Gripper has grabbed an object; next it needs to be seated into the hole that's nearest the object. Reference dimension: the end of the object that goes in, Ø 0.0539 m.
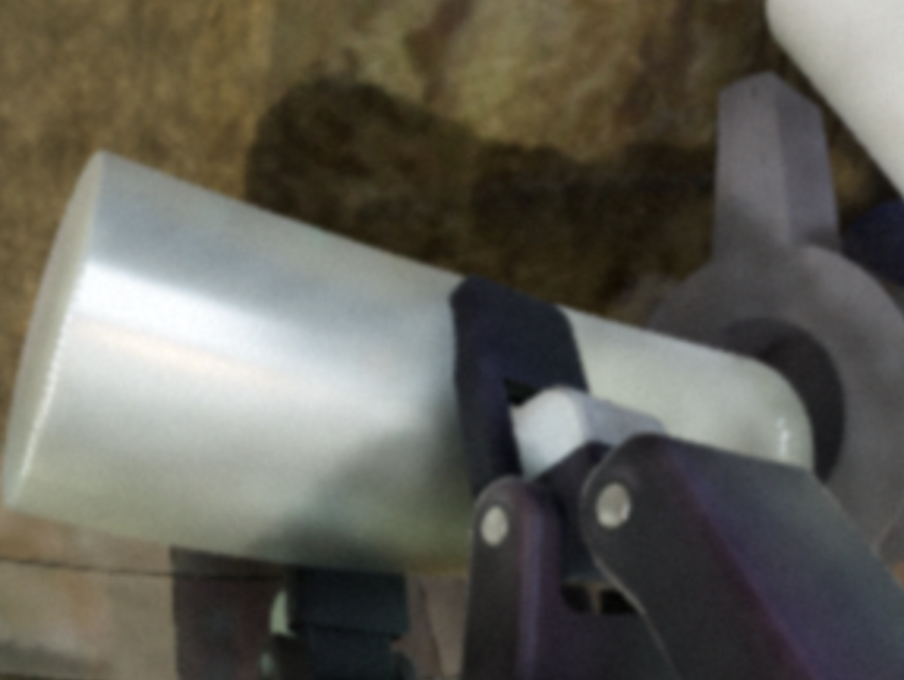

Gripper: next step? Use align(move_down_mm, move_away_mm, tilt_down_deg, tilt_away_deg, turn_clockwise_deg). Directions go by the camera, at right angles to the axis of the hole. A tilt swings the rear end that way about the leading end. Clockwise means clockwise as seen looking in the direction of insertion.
align(-10.6, -3.5, 0, -1, 0)
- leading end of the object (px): [719, 463]
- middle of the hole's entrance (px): [746, 424]
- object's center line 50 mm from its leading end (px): [572, 447]
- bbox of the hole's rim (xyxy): [661, 316, 845, 533]
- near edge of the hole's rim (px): [844, 430]
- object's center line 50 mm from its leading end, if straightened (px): [575, 449]
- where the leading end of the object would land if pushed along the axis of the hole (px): [728, 464]
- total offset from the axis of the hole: 11.1 mm
